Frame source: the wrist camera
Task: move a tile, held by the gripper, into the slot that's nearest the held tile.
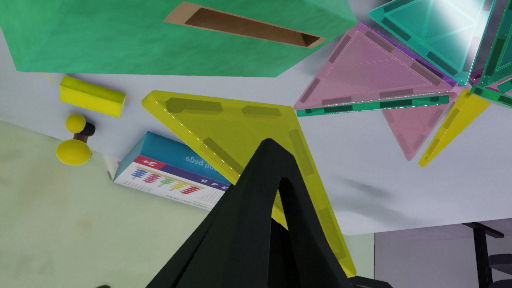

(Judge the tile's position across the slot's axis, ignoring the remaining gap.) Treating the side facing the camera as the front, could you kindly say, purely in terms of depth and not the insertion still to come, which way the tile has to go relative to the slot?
Toward the front

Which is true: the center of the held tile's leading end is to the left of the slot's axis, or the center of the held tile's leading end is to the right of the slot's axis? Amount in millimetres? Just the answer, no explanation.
left, 21 mm

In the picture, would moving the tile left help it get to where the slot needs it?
No

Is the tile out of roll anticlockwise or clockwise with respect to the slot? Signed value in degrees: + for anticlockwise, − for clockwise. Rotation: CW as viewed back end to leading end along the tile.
0.0

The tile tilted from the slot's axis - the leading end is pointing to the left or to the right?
right

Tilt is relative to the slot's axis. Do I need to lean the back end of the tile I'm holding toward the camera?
No.
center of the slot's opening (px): [268, 32]
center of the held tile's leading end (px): [232, 102]
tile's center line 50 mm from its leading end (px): [281, 243]
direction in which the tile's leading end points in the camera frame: [-0.32, -0.92, 0.22]
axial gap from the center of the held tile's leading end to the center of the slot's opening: 17 mm
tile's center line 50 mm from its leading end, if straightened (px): [291, 237]
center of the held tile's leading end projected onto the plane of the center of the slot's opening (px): [214, 60]
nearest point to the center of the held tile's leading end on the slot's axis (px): [287, 75]
